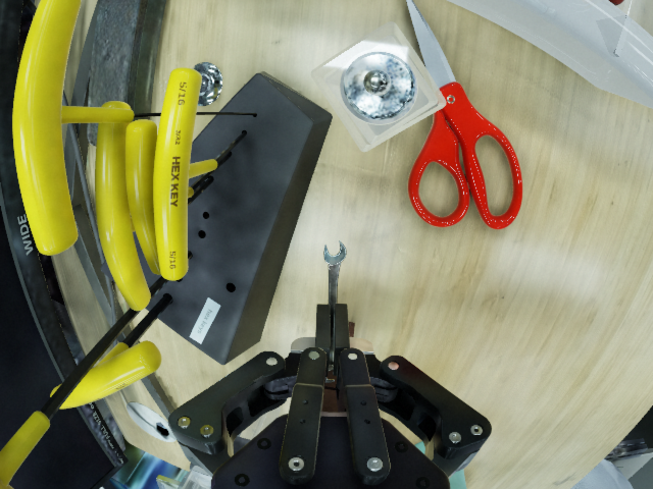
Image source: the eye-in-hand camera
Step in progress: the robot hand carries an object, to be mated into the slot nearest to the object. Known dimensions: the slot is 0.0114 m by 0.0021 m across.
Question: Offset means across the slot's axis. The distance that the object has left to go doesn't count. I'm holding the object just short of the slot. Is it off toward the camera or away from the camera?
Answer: It's off away from the camera.

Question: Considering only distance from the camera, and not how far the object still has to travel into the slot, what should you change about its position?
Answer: Move it closer to the camera

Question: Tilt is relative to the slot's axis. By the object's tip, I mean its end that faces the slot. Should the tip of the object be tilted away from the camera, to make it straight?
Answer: Yes

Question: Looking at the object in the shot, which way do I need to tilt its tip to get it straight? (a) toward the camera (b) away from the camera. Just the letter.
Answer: b

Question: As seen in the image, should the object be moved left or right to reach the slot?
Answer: Right

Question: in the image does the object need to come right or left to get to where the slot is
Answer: right

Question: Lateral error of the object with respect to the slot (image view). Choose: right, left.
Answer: Left

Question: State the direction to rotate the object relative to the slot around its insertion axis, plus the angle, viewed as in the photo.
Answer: clockwise, 12°

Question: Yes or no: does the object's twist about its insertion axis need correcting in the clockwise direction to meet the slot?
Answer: Yes

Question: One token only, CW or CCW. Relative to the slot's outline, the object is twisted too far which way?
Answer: CCW
